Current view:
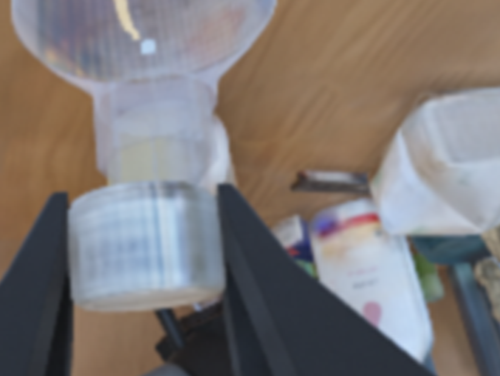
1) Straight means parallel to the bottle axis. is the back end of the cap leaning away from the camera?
yes
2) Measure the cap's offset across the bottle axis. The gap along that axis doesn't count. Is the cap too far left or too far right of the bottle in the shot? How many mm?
Left, 4.2 mm
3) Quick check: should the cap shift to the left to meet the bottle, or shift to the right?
It should shift to the right.
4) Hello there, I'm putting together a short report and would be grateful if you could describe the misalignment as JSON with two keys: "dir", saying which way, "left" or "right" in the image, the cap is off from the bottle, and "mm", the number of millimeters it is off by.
{"dir": "left", "mm": 4.2}
